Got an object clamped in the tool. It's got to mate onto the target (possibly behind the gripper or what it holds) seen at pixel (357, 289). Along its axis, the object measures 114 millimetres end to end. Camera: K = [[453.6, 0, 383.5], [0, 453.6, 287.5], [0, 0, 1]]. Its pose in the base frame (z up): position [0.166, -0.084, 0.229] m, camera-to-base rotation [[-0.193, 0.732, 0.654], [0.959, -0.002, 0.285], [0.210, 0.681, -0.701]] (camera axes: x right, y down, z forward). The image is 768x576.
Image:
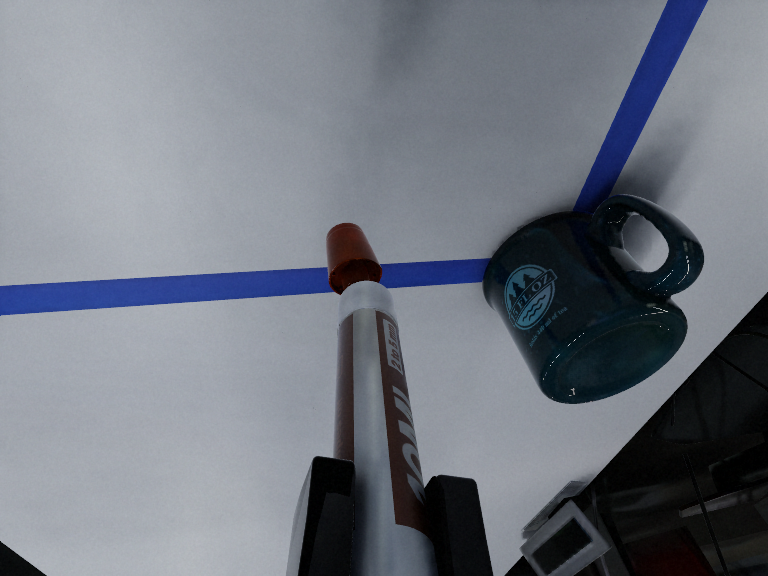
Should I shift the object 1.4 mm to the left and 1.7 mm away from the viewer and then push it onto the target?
Not yet. Tilt the object's tail end 6 degrees to the right and 17 degrees away from the viewer, pivoting on its leading end. Then make that move, and guide it straight on.
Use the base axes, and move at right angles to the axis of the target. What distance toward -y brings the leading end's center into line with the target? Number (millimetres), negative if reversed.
0.7
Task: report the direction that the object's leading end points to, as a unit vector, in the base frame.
[0.24, 0.19, -0.95]
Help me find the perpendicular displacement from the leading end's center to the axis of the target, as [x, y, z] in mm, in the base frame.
[2.1, -0.7, 0.0]
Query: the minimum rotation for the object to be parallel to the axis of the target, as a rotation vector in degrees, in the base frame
[-11, 14, 0]
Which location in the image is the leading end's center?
[366, 305]
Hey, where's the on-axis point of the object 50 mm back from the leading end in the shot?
[373, 418]
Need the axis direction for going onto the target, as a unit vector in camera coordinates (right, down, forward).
[-0.21, -0.68, 0.70]
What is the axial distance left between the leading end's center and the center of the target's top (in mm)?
9.6 mm
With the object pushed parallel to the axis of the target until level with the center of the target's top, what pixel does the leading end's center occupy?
[361, 284]
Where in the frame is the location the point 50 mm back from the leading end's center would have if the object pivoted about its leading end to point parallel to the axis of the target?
[404, 451]
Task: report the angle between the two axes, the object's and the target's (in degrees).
18 degrees
